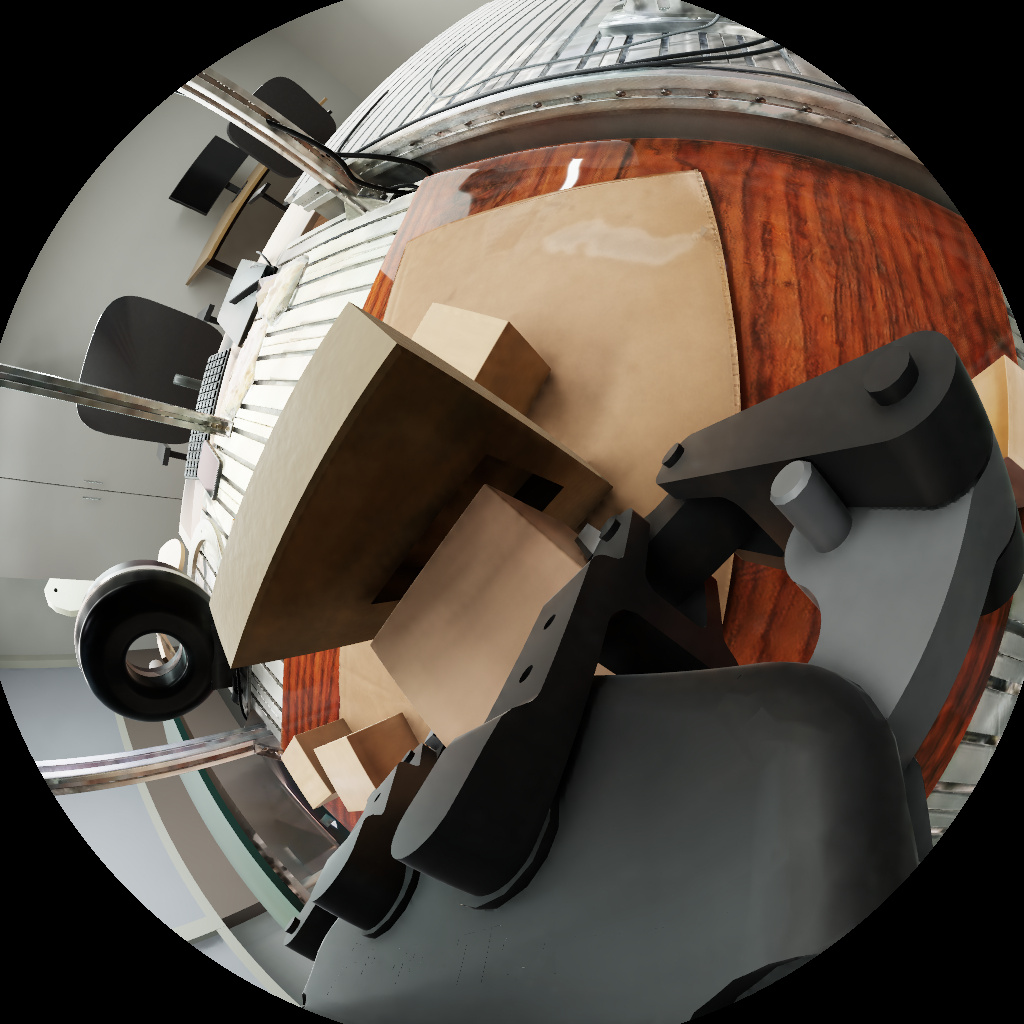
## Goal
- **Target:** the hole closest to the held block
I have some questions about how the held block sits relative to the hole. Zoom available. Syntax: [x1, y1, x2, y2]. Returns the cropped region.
[210, 330, 680, 800]
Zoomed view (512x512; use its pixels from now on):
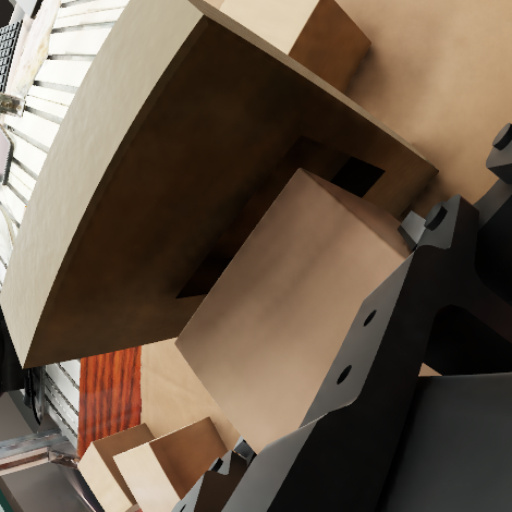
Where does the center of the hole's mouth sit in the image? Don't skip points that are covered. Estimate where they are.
[292, 228]
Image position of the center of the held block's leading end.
[292, 269]
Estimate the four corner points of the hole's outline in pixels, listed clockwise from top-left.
[300, 134], [385, 170], [287, 280], [174, 299]
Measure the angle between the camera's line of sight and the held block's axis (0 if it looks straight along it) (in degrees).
66
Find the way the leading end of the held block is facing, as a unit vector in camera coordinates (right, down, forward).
[-0.67, -0.58, 0.46]
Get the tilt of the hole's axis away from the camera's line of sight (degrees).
68
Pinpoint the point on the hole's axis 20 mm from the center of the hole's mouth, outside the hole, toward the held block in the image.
[332, 274]
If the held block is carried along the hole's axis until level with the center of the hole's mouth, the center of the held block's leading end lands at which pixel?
[271, 243]
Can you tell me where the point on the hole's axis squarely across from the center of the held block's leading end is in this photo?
[313, 252]
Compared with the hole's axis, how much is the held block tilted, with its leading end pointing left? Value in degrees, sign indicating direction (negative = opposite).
+4
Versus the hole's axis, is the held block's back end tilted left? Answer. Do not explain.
No
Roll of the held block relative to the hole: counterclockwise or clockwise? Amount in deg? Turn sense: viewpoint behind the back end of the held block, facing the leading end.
5 degrees clockwise
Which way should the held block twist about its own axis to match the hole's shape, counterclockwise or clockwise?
Counterclockwise
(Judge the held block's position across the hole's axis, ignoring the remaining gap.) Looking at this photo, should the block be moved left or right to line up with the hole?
It should be moved right.
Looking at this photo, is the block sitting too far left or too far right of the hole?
It's sitting too far left.
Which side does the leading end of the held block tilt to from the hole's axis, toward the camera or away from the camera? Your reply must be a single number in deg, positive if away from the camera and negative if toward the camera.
+6
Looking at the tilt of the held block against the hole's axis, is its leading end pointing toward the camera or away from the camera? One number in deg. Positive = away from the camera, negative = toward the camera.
+6
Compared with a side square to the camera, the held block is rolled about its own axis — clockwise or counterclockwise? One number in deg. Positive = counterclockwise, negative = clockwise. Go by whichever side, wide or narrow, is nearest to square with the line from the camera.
+21
